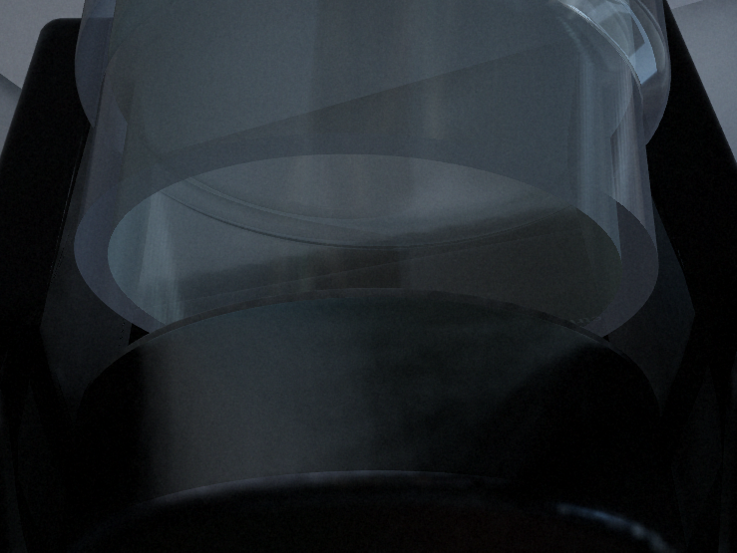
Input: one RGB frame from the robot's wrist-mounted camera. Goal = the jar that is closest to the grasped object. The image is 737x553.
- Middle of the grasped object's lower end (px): [363, 431]
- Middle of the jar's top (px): [359, 285]
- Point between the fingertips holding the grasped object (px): [352, 86]
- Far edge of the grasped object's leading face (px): [361, 529]
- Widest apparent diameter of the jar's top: 586 px
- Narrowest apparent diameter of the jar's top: 251 px
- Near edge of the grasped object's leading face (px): [367, 284]
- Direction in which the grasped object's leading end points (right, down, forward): [0.01, -0.80, 0.60]
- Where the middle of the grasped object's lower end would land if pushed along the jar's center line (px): [365, 376]
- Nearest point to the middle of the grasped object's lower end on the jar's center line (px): [357, 348]

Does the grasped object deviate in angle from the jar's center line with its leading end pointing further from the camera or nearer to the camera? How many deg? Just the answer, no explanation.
Further, 6°

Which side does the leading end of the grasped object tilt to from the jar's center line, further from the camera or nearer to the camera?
Further

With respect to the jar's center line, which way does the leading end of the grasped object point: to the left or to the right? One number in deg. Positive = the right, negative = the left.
-3

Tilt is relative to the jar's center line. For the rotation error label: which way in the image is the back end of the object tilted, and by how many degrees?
Right, 3°

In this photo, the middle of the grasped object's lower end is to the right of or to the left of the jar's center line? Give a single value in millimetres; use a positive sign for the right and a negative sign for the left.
0.6

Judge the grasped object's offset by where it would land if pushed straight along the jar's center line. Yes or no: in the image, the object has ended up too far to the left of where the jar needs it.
No

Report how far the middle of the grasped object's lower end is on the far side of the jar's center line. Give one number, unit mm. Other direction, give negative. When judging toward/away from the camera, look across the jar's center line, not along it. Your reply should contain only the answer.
17.5

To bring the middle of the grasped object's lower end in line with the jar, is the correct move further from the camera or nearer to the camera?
Nearer
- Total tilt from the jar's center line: 7°
